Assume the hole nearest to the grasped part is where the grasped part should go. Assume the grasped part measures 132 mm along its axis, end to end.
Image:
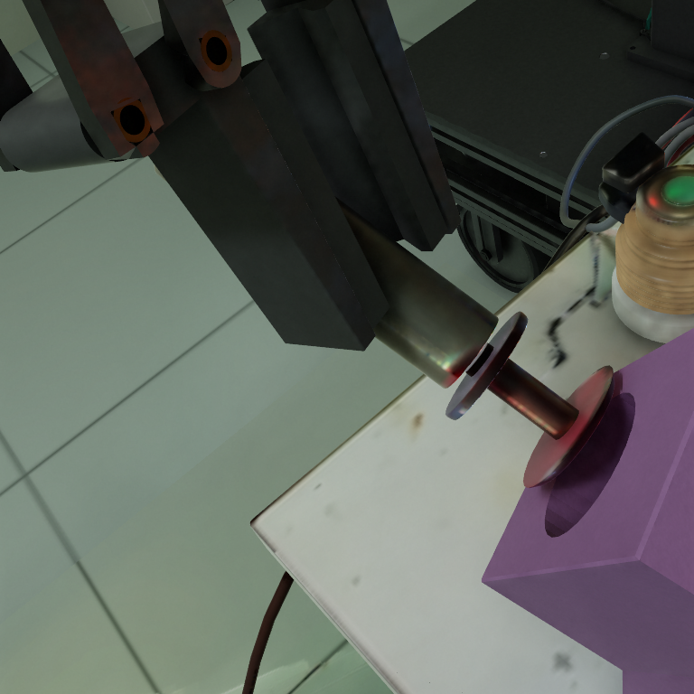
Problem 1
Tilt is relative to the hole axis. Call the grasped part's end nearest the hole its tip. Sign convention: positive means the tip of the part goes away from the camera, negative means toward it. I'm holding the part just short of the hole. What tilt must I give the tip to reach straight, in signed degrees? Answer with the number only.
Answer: 2

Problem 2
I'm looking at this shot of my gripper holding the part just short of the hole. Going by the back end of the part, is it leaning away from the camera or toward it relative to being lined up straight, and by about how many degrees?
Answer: Away from the camera, 2°

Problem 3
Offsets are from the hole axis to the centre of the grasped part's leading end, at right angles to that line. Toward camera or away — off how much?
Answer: 12.6 mm away from the camera.

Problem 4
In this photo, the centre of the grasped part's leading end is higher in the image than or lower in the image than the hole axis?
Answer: higher

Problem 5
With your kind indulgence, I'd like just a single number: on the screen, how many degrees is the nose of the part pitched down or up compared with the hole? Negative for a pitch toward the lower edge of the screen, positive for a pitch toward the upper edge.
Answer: -5°

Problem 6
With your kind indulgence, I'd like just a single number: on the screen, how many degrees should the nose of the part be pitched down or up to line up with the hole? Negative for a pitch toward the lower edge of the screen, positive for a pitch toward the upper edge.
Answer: +5°

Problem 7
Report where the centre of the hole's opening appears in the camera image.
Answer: (588, 462)

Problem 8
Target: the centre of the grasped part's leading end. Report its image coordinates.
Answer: (575, 431)

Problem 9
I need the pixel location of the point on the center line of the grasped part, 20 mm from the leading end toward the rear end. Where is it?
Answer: (502, 376)

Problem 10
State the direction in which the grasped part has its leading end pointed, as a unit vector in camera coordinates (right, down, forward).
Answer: [0.80, 0.60, -0.02]

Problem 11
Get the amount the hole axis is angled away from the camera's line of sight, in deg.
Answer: 72

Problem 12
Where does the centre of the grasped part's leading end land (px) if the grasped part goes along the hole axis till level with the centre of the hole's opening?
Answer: (583, 436)

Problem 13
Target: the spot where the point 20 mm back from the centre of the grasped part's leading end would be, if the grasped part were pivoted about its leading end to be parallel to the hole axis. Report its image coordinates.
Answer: (498, 382)
